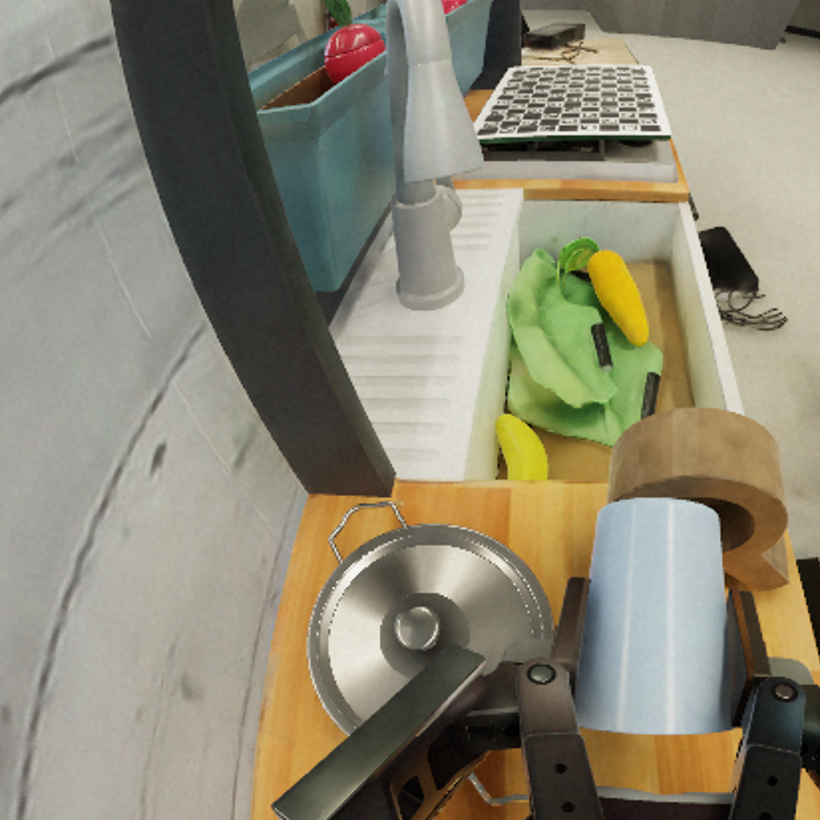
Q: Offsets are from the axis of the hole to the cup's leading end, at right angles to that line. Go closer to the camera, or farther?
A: Farther.

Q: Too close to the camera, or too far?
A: Too close.

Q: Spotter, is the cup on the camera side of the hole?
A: Yes

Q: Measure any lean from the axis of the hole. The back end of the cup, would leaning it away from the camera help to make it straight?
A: No

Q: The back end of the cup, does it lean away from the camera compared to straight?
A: Yes

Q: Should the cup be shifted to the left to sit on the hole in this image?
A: No
